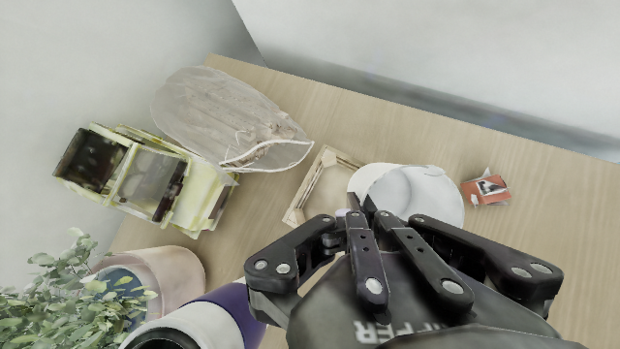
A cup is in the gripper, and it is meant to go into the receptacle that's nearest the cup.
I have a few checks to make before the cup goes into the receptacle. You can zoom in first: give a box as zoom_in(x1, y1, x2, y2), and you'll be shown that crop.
zoom_in(210, 59, 500, 349)
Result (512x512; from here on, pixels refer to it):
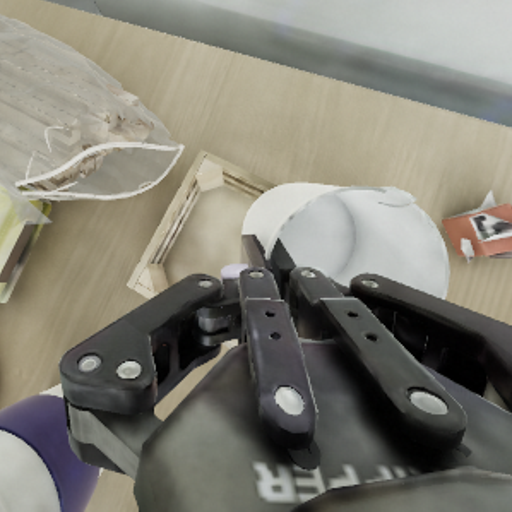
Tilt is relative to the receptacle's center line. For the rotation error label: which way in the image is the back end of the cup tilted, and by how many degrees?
Right, 6.2°
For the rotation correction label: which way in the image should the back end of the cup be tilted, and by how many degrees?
Left, 6.2°
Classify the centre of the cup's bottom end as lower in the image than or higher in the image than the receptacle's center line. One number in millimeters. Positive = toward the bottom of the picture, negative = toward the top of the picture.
-23
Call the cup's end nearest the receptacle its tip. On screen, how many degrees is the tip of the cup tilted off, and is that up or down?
17.8°, up
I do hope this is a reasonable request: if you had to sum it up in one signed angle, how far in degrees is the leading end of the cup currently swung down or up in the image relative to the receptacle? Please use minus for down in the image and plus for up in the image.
+17.8°
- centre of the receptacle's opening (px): [267, 271]
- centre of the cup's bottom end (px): [293, 234]
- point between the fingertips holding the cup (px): [256, 253]
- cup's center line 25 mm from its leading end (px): [306, 243]
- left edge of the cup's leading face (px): [241, 236]
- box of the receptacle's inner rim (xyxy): [135, 157, 414, 408]
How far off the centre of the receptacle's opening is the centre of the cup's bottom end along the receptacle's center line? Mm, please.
Can't tell exactly from nearly end-on: about 1 to 26 mm. A look from the side would settle it.
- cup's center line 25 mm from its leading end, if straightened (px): [301, 229]
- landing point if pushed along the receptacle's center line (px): [290, 236]
